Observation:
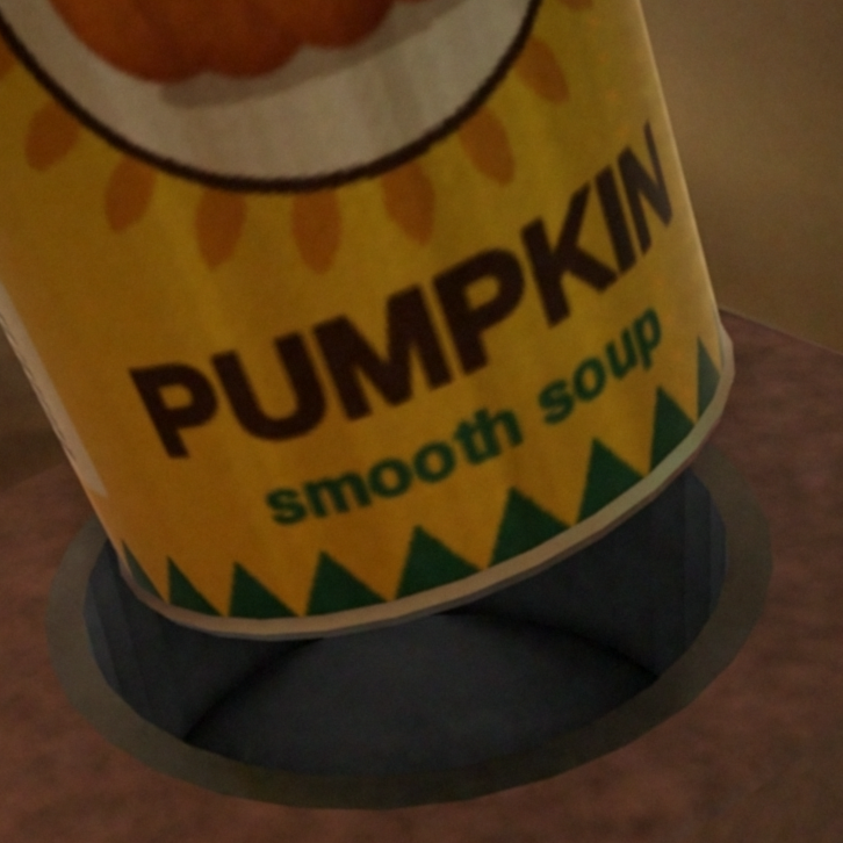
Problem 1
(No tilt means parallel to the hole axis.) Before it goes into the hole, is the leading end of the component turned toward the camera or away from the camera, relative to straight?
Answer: toward

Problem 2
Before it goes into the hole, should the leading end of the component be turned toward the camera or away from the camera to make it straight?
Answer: away

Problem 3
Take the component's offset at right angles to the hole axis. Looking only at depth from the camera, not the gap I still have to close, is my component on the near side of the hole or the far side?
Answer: It's on the far side.

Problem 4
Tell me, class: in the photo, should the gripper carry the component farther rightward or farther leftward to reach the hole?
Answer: It should carry it farther leftward.

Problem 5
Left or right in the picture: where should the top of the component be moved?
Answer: Right

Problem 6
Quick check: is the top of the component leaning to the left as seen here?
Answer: Yes.

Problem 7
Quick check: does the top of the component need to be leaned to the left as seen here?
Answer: No.
